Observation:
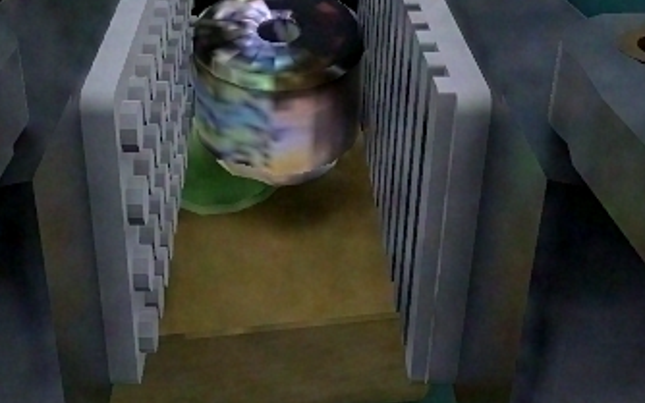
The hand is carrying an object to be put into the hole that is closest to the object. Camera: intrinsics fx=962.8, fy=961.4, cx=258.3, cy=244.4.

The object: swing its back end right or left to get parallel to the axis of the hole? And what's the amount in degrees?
right, 6°

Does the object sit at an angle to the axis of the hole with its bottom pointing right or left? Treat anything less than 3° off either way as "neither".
right
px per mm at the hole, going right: 8.2

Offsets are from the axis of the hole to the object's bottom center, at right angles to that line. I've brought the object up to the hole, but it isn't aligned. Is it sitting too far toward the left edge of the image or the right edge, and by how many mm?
The right edge, 8.6 mm

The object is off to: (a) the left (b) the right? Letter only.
b
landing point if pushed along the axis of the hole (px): (274, 169)
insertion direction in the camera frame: [-0.07, 0.47, 0.88]
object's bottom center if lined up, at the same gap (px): (208, 113)
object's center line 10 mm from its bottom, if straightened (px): (285, 99)
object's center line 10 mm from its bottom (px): (277, 81)
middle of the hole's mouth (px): (207, 132)
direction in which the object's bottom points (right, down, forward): [0.01, 0.69, 0.73]
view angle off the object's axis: 49°

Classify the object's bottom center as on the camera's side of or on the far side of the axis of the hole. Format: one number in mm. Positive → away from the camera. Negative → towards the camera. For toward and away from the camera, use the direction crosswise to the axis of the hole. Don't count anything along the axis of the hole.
-4.3

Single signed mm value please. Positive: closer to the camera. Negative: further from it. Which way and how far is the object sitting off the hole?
4.3

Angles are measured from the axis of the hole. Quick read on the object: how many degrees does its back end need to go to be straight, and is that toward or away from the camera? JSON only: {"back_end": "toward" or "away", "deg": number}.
{"back_end": "toward", "deg": 15}

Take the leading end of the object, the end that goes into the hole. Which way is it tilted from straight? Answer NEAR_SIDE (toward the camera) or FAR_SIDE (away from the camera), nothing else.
NEAR_SIDE
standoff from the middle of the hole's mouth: 4.0 mm
